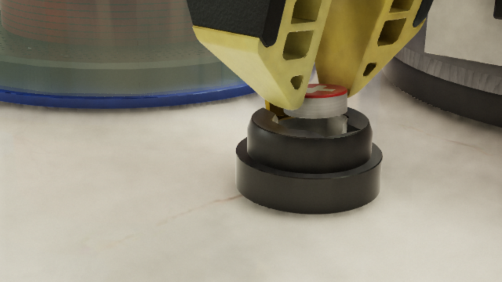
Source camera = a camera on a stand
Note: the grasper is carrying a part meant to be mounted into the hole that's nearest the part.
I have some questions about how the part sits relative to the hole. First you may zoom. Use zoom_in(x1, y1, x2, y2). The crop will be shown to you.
zoom_in(200, 40, 380, 220)
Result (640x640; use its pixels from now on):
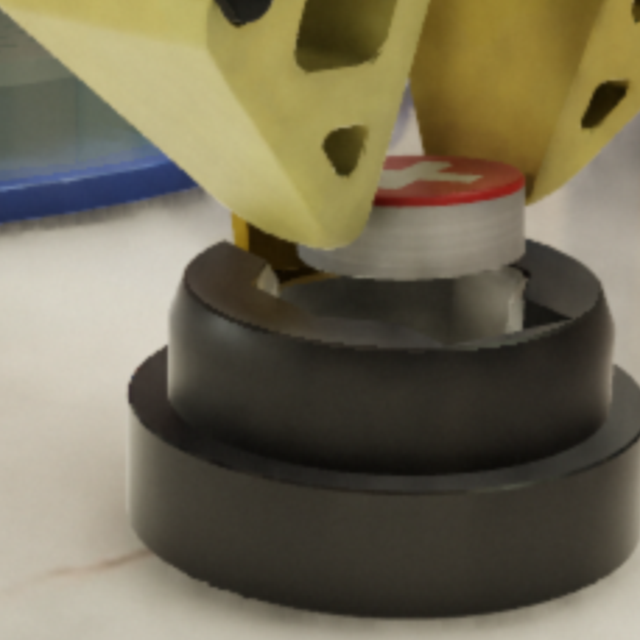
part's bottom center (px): (411, 255)
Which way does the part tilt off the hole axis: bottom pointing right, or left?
right
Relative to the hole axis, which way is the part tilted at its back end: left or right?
left
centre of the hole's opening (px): (404, 283)
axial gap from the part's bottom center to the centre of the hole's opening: 3.0 mm
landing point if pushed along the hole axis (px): (409, 284)
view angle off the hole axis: 72 degrees
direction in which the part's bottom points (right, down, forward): [0.03, 0.97, 0.25]
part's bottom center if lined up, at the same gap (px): (405, 254)
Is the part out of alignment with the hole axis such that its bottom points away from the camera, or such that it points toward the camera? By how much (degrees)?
toward, 5 degrees
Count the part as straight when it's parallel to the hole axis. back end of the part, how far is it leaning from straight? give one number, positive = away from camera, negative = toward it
+5°
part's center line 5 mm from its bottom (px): (410, 205)
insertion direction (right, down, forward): [-0.01, 0.94, 0.34]
